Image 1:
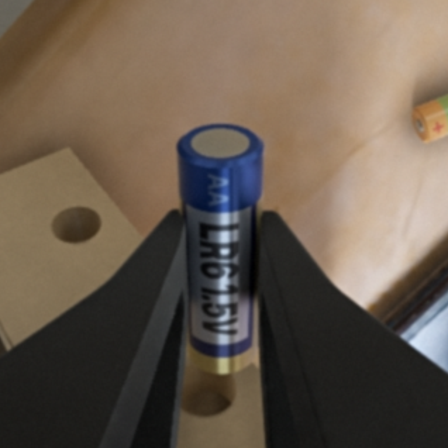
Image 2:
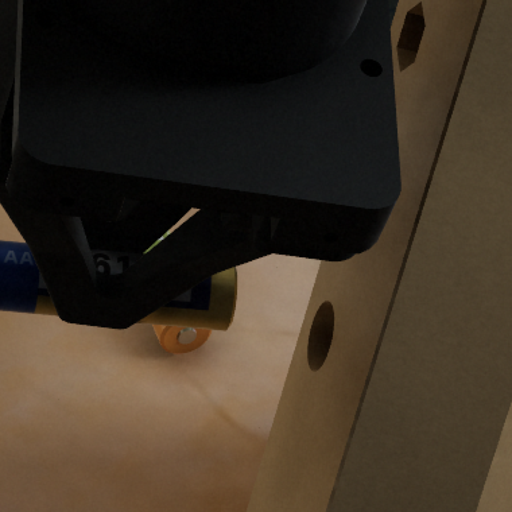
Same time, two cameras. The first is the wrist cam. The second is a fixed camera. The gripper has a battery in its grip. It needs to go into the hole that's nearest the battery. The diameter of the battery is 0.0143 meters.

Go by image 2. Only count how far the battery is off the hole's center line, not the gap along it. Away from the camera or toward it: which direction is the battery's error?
Away from the camera.

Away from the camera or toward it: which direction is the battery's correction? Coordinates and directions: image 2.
Toward the camera.

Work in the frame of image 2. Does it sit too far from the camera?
Yes.

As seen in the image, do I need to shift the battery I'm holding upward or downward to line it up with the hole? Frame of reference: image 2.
downward

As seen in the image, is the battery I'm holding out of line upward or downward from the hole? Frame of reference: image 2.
upward

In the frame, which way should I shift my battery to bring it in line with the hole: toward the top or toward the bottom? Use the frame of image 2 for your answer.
bottom

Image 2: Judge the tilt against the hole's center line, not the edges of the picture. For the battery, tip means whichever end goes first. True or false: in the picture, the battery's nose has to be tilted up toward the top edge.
False

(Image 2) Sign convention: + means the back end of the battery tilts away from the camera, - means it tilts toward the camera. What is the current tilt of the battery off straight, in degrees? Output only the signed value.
+7

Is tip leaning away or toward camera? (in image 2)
toward
